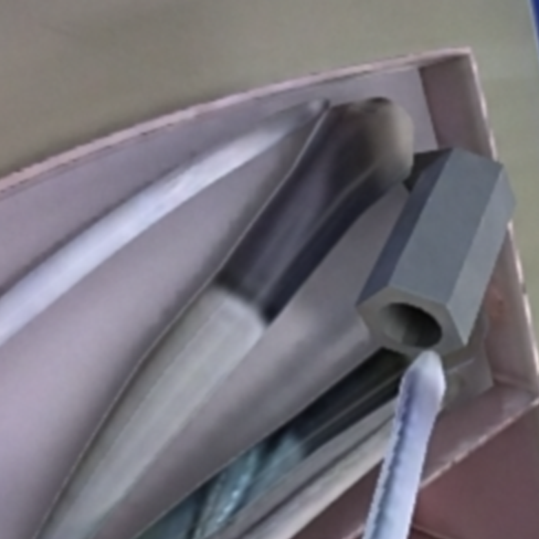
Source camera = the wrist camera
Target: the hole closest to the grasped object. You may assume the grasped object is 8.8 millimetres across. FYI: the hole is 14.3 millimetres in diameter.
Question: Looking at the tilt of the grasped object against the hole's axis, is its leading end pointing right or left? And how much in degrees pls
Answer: 4° left

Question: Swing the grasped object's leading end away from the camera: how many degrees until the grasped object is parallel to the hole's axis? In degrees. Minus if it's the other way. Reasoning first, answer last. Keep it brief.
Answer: If it were straight, the grasped object would be seen about 56° from end-on
It's seen about 43° from end-on
Its tail end leans 56 - 43 = 13° towards the camera, so its leading end points away from the camera
Final answer: -13

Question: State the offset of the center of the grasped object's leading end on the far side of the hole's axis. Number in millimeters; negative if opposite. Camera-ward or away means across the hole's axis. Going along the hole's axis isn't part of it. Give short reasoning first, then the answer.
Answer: Leading end at (430, 357), hole at (409, 326)
Gap along the axis ≈ 3.2 mm
Pushed straight in, it lands at (434, 345)
Its miss has a component of 9.3 px away from the camera
Scale that way ≈ 2.79 px/mm
Offset = 9.3 / 2.79 = 3.3 mm
Final answer: 3.3

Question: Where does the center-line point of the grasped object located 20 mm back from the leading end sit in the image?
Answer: (412, 427)

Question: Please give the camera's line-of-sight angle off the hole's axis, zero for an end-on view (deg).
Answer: 54
